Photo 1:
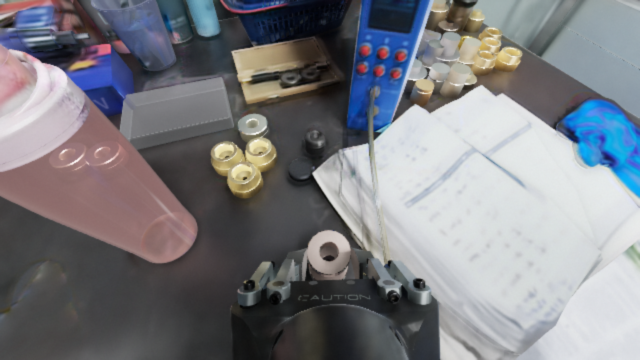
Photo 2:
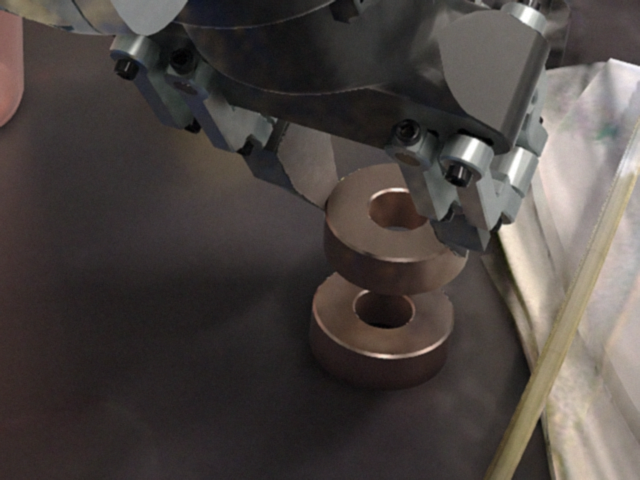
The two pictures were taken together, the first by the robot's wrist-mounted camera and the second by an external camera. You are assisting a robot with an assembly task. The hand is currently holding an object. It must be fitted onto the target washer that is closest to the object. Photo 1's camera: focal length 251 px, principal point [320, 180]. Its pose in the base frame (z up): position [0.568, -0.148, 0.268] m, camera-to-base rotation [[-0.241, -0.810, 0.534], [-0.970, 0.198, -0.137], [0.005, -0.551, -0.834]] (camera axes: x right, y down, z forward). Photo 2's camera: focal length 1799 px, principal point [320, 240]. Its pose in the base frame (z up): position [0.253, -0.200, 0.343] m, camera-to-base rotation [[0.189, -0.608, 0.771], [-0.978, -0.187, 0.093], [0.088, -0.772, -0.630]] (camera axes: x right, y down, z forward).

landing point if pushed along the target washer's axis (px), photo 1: [328, 260]
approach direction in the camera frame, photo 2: [-0.09, 0.77, 0.63]

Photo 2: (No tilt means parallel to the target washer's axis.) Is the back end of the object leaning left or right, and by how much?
Left, 2.8°

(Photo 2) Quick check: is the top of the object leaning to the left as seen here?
Yes.
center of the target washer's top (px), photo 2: [384, 307]
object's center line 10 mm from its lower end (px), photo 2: [397, 219]
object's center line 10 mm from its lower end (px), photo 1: [328, 252]

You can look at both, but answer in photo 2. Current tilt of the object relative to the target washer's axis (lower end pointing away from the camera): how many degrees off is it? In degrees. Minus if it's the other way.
3.7

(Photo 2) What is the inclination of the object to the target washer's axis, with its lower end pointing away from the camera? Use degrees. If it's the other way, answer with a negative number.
3.7
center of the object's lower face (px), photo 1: [328, 254]
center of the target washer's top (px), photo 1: [328, 263]
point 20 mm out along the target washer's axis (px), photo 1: [329, 258]

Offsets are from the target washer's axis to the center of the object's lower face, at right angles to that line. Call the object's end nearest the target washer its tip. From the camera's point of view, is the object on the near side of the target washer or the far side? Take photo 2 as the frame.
The far side.

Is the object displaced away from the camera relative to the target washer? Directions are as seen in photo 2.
Yes
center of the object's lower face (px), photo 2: [395, 246]
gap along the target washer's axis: 0.020 m
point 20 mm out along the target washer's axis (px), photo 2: [392, 252]
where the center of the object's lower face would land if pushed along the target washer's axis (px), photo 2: [387, 301]
